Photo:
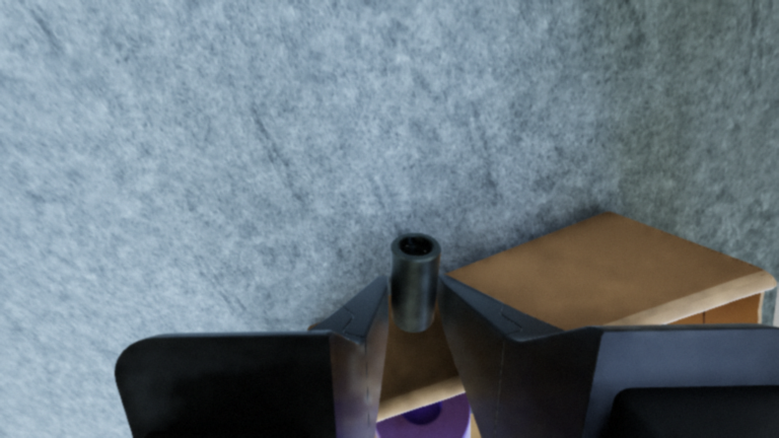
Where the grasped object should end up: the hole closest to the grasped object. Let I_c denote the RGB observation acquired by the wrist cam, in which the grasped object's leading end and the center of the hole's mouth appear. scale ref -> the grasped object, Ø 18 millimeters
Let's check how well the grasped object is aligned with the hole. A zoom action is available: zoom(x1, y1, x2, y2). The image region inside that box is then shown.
zoom(300, 148, 590, 438)
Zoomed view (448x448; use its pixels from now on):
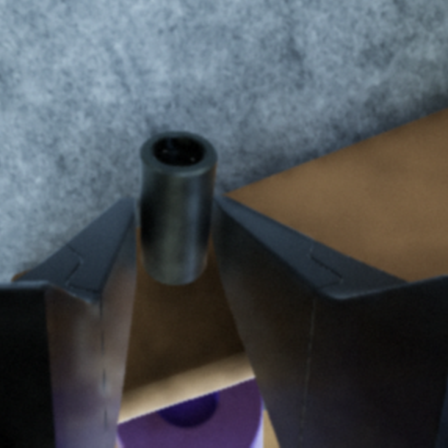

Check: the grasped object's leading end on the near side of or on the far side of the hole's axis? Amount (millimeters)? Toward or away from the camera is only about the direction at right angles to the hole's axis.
0.3 mm to the near side

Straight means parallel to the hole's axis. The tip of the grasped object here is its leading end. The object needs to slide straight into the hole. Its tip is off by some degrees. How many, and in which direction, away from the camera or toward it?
9 degrees, away from the camera.

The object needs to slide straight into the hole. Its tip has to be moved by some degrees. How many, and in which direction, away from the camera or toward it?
9 degrees, toward the camera.

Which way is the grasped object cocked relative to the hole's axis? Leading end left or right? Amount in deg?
6 degrees left

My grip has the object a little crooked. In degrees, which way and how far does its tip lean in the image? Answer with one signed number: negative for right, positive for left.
6°

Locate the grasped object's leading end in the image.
[173, 258]

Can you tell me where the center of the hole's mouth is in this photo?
[184, 390]

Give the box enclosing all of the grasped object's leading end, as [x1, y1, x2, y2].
[140, 233, 206, 286]

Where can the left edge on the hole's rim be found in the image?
[150, 392]

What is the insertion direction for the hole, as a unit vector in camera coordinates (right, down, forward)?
[0.11, 0.93, 0.34]

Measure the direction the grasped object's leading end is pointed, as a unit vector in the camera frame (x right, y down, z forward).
[0.01, 0.88, 0.48]

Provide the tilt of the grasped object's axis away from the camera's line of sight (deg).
41

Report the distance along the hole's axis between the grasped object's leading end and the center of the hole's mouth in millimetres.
52.9 mm

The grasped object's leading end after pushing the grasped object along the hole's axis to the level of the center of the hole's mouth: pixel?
[186, 391]

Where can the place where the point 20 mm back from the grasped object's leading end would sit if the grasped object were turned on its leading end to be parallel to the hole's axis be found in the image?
[167, 195]
